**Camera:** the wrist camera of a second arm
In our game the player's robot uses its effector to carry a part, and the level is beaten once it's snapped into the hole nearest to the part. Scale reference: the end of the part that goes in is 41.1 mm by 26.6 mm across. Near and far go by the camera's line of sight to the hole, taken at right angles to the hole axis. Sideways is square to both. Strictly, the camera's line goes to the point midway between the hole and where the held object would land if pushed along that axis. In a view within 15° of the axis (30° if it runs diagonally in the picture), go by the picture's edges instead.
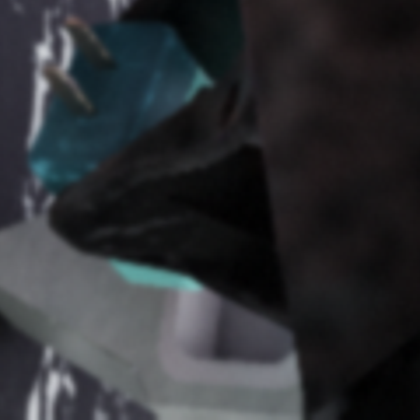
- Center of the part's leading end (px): x=192, y=214
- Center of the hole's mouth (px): x=242, y=264
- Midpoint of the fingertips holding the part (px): x=75, y=111
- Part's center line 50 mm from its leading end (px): x=86, y=77
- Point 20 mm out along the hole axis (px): x=211, y=226
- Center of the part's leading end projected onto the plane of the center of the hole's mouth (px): x=233, y=264

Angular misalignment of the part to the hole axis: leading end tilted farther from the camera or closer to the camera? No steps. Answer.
Closer

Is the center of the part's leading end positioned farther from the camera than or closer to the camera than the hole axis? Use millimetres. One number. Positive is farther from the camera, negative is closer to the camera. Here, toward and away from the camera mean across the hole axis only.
+1.7

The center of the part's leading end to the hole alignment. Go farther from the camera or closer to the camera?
Closer

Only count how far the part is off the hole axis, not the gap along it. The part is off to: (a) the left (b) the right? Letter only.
a

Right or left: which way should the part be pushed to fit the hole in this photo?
It should be pushed to the right.

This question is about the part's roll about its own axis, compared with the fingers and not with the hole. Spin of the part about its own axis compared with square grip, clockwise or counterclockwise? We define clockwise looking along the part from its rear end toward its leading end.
Clockwise

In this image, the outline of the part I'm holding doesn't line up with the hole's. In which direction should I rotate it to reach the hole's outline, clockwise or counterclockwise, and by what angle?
Counterclockwise, 9°.
